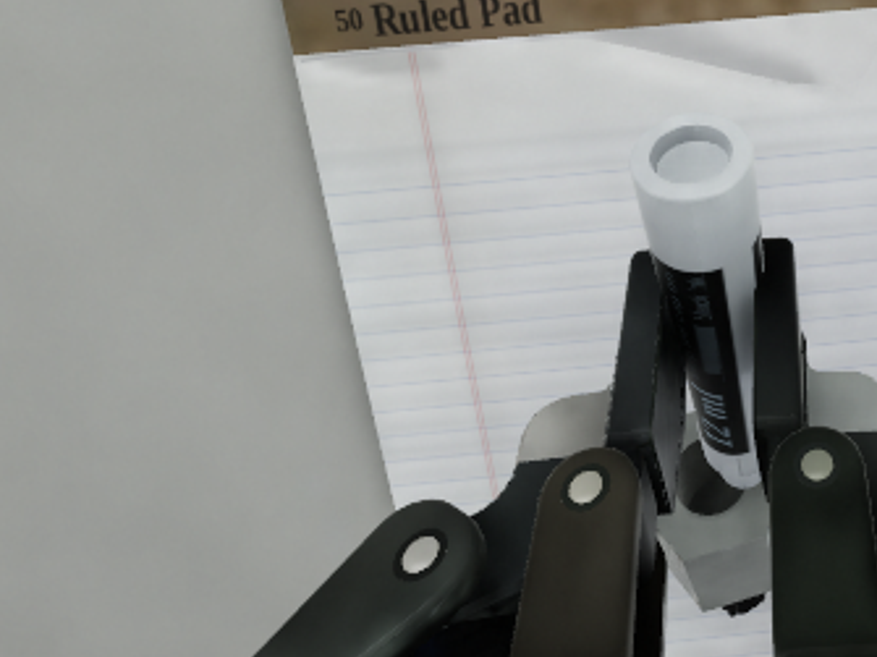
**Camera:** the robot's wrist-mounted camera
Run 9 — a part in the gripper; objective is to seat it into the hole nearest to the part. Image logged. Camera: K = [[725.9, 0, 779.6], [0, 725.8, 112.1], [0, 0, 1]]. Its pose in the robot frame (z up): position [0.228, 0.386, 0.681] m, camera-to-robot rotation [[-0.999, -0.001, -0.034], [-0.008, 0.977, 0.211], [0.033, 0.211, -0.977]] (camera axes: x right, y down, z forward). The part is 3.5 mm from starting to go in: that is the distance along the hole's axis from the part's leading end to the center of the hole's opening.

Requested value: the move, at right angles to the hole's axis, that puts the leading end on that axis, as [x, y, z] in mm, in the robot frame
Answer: [8.2, 1.0, 0.8]
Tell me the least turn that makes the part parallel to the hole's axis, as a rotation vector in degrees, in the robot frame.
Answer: [-1, 0, 0]
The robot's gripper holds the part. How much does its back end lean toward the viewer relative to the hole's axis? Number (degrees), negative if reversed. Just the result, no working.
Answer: -1
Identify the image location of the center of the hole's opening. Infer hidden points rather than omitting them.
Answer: (710, 474)
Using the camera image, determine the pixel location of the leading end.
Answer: (744, 461)
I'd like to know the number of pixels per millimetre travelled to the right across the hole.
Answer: 4.3
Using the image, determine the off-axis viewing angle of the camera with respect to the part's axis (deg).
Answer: 23°
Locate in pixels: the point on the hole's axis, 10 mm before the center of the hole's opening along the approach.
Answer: (706, 457)
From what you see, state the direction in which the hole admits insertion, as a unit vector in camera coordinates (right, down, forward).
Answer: [0.04, 0.73, 0.68]
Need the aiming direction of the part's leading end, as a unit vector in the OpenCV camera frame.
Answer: [0.04, 0.74, 0.67]
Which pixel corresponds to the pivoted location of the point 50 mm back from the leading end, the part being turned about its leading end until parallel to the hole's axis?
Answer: (726, 355)
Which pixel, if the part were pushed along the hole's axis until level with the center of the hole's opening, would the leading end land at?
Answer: (745, 467)
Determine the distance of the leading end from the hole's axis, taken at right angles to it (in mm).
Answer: 8.3 mm
